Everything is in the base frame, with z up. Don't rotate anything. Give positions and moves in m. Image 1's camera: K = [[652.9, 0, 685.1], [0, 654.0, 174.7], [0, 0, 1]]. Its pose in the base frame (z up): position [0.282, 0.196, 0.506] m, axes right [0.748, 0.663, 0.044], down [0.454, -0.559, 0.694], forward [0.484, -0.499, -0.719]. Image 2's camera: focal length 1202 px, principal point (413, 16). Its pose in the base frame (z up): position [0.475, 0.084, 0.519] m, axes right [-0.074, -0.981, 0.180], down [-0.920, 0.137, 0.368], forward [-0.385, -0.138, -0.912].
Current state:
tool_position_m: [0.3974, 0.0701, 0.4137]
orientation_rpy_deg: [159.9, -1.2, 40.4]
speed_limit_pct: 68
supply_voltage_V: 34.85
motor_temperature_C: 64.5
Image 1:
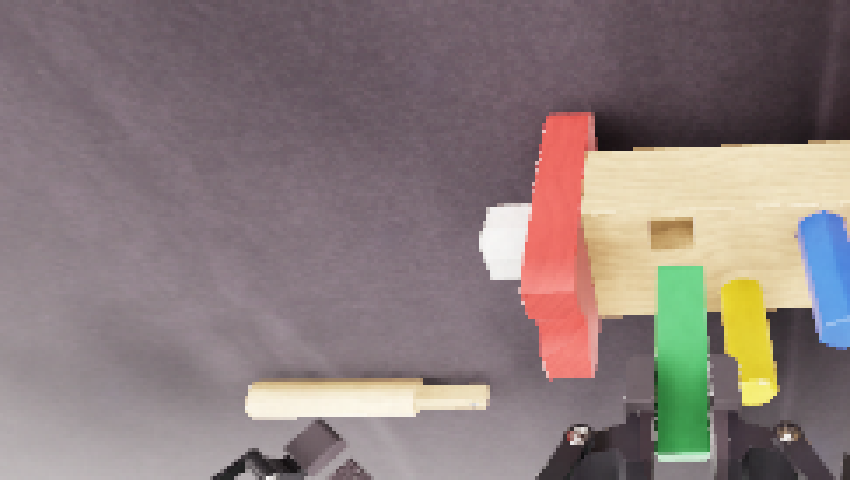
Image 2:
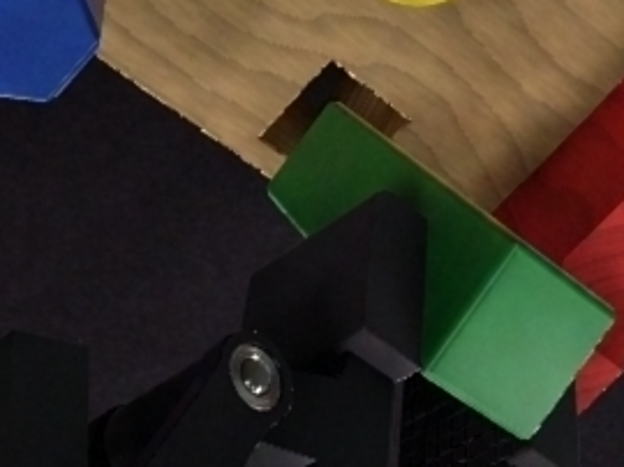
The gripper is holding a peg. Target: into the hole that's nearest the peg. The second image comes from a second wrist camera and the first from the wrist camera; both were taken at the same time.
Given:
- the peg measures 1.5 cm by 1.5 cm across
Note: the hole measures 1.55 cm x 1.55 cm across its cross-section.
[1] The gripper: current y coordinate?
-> 0.0701
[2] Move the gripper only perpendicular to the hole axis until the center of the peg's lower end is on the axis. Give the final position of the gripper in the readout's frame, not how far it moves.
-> [0.3954, 0.0687, 0.4137]
